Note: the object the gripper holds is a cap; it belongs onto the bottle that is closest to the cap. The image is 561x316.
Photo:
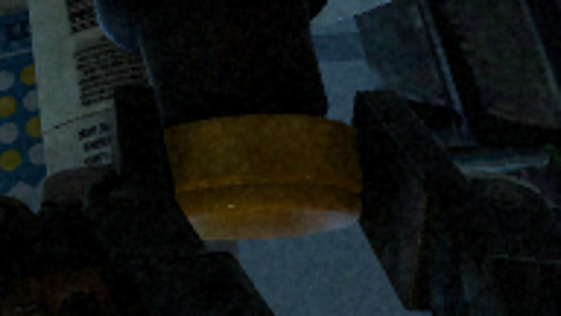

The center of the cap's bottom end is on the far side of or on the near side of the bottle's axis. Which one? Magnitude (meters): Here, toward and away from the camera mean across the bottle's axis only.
0.000 m
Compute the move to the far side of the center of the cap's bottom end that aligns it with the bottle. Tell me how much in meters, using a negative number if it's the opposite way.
0.000
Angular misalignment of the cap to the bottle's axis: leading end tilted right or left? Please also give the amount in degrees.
right, 7°
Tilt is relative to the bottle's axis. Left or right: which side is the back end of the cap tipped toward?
Left
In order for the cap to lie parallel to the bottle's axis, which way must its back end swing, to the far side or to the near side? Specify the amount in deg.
near side, 6°
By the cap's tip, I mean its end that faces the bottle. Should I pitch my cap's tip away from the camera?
Yes.
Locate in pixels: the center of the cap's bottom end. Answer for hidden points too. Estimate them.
(245, 143)
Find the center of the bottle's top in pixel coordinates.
(243, 124)
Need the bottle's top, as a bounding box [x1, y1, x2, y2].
[158, 88, 328, 155]
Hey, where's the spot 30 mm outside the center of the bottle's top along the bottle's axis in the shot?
(276, 285)
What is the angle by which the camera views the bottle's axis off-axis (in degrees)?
70°
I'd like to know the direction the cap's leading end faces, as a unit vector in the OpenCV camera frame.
[-0.03, -0.96, 0.29]
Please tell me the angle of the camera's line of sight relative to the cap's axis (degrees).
77°
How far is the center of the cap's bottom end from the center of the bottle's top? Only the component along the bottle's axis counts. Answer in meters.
0.004 m
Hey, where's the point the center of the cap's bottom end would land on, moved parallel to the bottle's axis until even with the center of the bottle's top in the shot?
(241, 124)
